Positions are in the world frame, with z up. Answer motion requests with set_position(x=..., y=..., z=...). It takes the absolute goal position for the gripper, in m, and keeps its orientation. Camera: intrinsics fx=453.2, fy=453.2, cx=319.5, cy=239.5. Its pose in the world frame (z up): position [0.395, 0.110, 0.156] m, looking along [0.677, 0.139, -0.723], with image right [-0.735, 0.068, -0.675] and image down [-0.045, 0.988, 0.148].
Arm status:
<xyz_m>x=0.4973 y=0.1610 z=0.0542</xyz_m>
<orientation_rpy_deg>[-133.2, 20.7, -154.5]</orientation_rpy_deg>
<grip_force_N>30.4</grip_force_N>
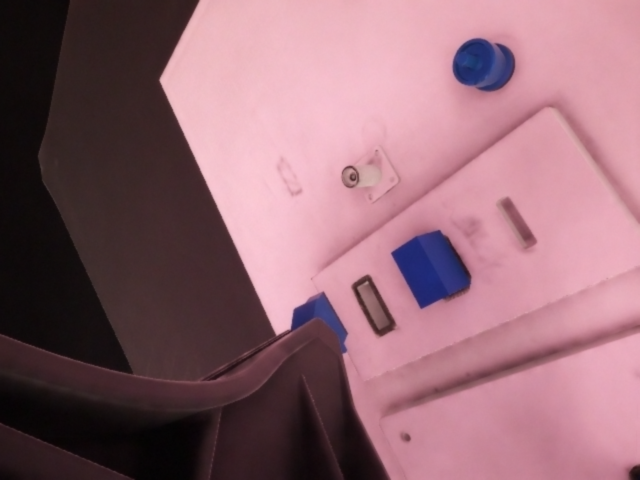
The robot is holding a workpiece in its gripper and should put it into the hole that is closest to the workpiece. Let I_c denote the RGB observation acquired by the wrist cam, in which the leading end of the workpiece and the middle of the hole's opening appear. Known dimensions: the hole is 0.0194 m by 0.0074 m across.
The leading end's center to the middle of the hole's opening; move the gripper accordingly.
set_position(x=0.4944, y=0.1629, z=0.0310)
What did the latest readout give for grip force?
30.4 N
